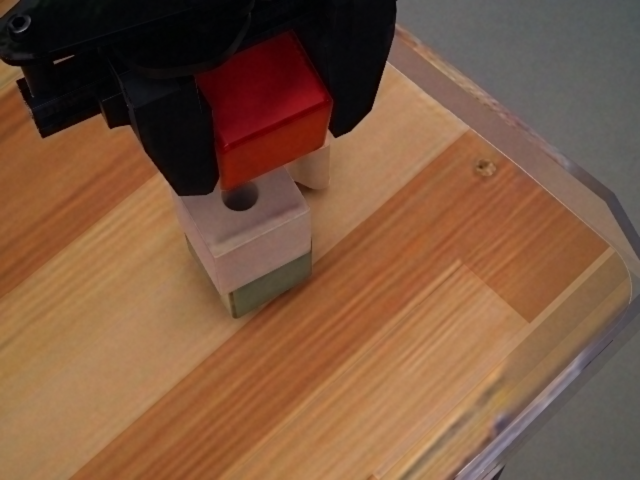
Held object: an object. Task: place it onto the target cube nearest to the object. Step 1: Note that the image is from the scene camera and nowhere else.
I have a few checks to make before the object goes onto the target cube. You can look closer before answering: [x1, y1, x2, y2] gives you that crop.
[100, 10, 400, 310]
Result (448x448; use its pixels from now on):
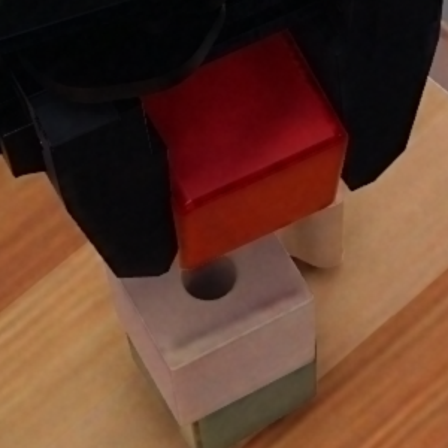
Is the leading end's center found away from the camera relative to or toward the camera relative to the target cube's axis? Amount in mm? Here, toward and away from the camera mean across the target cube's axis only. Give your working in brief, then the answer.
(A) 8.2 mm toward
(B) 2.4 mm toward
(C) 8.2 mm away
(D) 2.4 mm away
Leading end at (219, 165), target cube at (206, 271)
Gap along the axis ≈ 33.6 mm
Pushed straight on, it lands at (229, 256)
Its miss has a component of 11.4 px away from the camera
Scale that way ≈ 4.8 px/mm
Offset = 11.4 / 4.8 = 2.4 mm
=> D
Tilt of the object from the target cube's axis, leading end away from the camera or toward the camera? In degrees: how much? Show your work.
Leading end at (219, 165)
20 mm back along its center line: (222, 116)
If it were straight, that would be at (212, 101)
The difference has a component of 15.1 px toward the camera
At about 5.38 px/mm, that's 15.1 / 5.38 = 2.8 mm
Its tail end leans asin(2.8 / 20) = 8° that way, so its leading end points away from the camera
=> away, 8°
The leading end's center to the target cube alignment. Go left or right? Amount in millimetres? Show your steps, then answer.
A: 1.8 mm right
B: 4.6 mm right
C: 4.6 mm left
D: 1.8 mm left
Leading end at (219, 165), target cube at (206, 271)
Gap along the axis ≈ 33.6 mm
Pushed straight on, it lands at (229, 256)
Its miss has a component of 24.8 px right
Scale that way ≈ 5.42 px/mm
Offset = 24.8 / 5.42 = 4.6 mm
=> C
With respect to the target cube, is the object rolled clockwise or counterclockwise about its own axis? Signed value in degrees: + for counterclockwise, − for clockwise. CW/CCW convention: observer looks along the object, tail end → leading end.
-1
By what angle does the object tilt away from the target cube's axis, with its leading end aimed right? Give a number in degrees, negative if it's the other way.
-4
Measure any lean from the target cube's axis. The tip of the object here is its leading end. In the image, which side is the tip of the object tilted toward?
Left
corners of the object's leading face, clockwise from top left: (102, 125), (255, 58), (336, 204), (182, 276)
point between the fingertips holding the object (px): (236, 184)
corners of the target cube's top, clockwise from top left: (96, 245), (241, 175), (318, 297), (169, 371)
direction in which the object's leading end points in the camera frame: [-0.08, 0.30, 0.95]
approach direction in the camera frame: [0.00, 0.42, 0.91]
